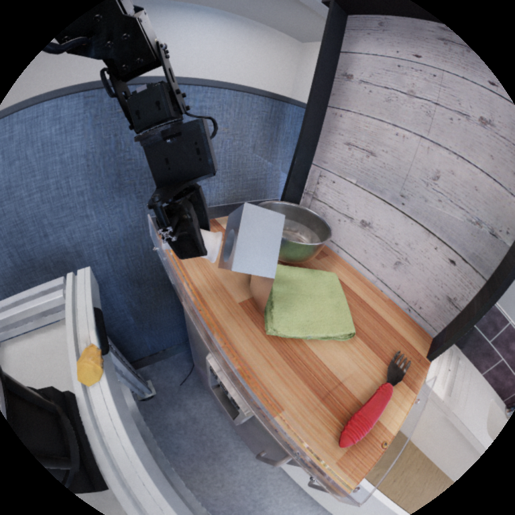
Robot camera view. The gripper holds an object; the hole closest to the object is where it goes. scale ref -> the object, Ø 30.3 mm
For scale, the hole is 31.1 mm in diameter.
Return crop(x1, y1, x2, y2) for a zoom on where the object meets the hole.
crop(170, 200, 270, 300)
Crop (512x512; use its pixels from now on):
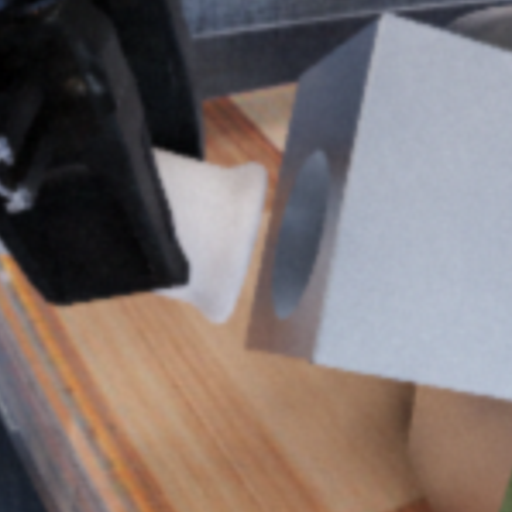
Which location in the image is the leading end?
[245, 245]
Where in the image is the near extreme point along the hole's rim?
[321, 238]
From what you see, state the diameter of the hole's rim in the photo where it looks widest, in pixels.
172 px
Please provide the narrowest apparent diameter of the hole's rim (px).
43 px
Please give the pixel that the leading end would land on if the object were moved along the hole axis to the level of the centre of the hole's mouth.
[286, 254]
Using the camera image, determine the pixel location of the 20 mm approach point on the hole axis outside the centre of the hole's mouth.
[192, 209]
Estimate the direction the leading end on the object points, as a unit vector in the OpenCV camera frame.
[0.92, 0.25, 0.31]
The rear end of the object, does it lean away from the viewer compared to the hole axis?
yes
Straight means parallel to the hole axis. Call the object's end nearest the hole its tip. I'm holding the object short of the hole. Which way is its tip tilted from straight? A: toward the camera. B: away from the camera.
A
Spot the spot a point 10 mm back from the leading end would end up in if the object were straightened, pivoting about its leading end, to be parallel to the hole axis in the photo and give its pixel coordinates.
[192, 233]
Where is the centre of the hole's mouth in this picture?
[298, 234]
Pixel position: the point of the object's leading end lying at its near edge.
[254, 248]
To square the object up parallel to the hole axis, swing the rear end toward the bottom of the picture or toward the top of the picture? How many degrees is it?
down, 3°
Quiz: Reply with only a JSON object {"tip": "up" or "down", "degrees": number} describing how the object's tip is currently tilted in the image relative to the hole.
{"tip": "down", "degrees": 3}
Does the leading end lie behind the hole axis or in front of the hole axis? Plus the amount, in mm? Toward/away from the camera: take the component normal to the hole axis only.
Hard to tell from this view: somewhere between 4 mm in front and 7 mm behind. A closer look or another angle would help.
